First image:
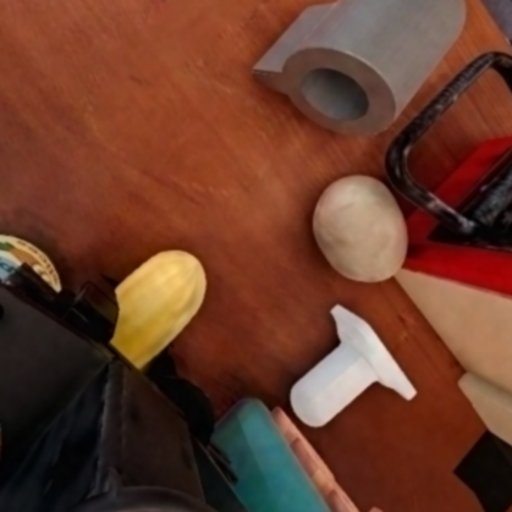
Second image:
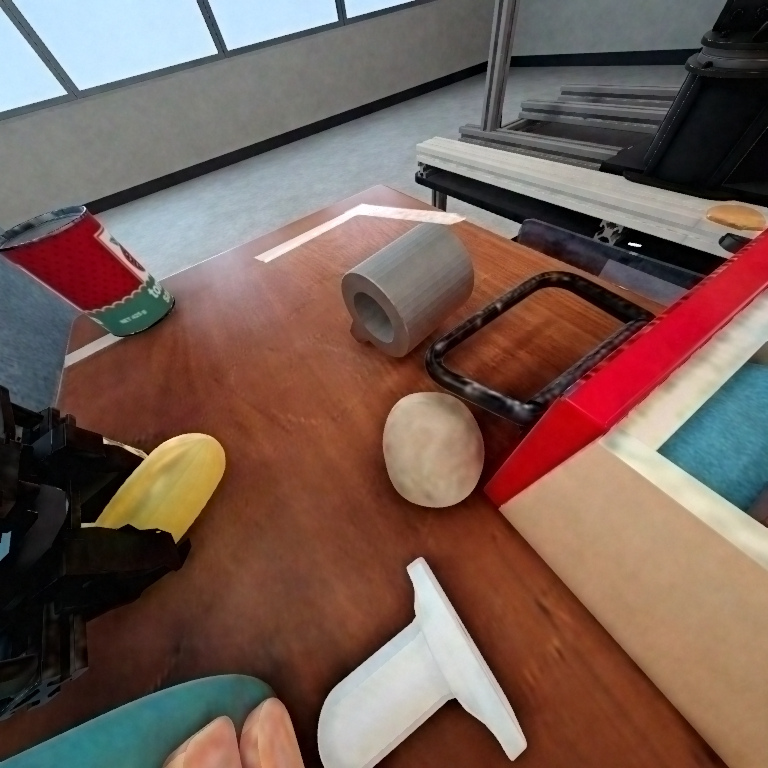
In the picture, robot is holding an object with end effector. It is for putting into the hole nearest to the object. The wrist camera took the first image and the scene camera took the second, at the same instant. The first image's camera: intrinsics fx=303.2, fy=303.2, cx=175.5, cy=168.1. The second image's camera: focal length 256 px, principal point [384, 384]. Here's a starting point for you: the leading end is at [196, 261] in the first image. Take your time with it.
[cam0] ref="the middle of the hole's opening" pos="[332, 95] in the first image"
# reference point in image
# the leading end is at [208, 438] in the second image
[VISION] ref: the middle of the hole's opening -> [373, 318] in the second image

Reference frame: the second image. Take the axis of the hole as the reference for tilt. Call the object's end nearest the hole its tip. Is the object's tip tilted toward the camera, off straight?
Yes.
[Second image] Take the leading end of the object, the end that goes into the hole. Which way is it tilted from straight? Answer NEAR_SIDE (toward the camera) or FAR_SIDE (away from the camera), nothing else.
NEAR_SIDE
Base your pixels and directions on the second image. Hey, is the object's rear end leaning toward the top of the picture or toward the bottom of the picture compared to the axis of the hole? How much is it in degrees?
down, 15.1°
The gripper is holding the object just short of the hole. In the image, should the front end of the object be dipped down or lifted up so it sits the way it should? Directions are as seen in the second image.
down
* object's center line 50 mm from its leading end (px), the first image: [118, 335]
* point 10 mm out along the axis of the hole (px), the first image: [319, 111]
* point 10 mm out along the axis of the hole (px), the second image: [359, 329]
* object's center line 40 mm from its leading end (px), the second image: [154, 511]
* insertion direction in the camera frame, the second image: [0.71, -0.64, 0.30]
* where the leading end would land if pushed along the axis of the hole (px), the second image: [371, 314]
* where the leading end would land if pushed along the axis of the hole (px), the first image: [335, 92]
